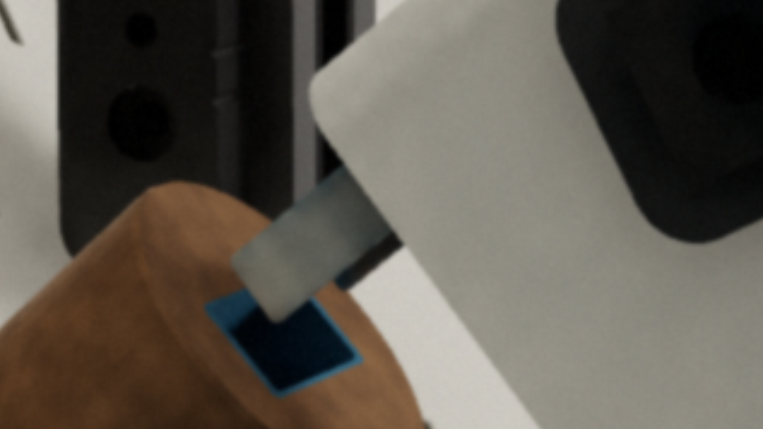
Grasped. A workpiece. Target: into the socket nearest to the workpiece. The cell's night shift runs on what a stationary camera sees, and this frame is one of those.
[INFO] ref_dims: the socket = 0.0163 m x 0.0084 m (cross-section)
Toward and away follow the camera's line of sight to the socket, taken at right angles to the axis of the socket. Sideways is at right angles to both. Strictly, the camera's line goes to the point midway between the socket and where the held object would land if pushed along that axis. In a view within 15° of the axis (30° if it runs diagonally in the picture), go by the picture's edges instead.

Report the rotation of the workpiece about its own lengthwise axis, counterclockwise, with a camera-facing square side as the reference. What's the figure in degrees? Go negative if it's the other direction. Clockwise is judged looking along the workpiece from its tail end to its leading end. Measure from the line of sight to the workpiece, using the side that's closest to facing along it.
-7

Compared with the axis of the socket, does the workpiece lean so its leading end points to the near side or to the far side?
Far side

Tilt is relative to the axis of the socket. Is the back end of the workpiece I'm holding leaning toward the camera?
Yes.

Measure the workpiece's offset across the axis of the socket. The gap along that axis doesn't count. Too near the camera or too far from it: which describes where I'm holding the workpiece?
Too near the camera.

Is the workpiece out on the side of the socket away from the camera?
No

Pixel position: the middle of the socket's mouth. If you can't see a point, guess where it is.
[284, 333]

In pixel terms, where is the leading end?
[286, 276]

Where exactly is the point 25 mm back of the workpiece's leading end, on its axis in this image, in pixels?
[516, 88]

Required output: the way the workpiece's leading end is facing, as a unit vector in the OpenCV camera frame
[-0.68, 0.56, 0.47]

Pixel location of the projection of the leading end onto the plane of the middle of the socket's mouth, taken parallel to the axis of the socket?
[247, 313]
